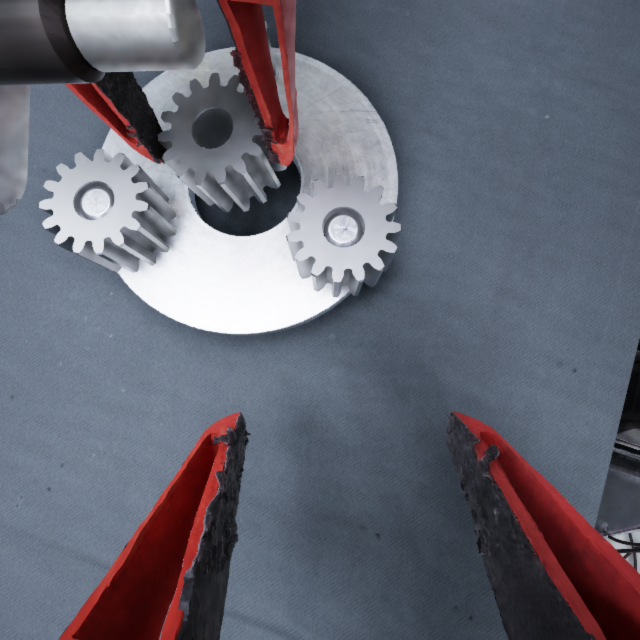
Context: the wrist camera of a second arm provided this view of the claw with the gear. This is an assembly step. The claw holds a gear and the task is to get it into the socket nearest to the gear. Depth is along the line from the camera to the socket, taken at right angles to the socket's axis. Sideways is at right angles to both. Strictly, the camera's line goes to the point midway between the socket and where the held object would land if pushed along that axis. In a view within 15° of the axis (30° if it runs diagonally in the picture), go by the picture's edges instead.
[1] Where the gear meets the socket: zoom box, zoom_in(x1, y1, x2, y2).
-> zoom_in(140, 90, 340, 290)
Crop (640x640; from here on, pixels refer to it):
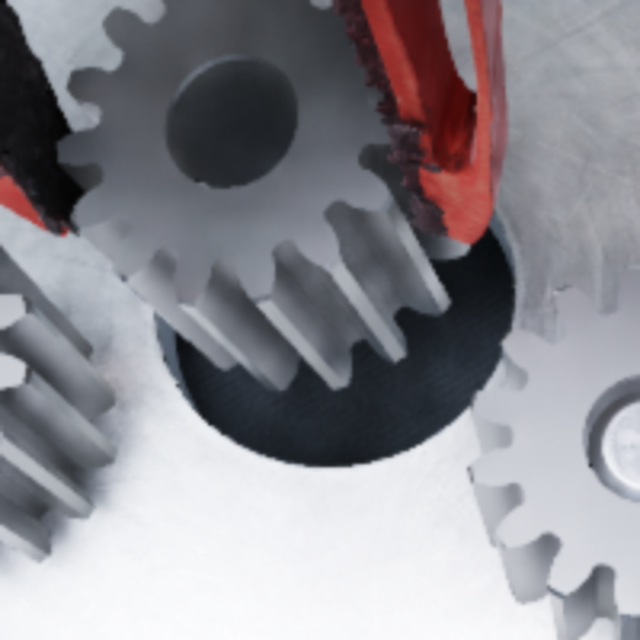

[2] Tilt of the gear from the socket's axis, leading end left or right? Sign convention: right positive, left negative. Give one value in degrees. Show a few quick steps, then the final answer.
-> Leading end at (314, 238)
20 mm back along its center line: (252, 150)
If it were straight, that would be at (272, 141)
The difference has a component of 22.3 px left
At about 8.68 px/mm, that's 22.3 / 8.68 = 2.6 mm
Its top leans asin(2.6 / 20) = 7° that way, so its leading end points right
So: 7

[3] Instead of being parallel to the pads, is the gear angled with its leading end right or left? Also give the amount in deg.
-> 0 deg

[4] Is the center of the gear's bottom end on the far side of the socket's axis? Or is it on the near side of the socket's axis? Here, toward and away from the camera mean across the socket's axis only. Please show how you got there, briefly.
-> Leading end at (314, 238), socket at (334, 293)
Gap along the axis ≈ 9.9 mm
Pushed straight in, it lands at (331, 277)
Its miss has a component of 15.8 px to the far side
Scale that way ≈ 6.65 px/mm
Offset = 15.8 / 6.65 = 2.4 mm
So: far side

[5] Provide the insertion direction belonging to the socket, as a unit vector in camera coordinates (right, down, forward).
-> [0.02, 0.14, 0.99]

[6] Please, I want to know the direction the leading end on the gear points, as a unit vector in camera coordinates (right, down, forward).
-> [0.14, 0.09, 0.99]

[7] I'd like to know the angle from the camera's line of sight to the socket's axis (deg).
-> 31 deg

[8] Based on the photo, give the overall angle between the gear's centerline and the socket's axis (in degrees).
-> 7 deg
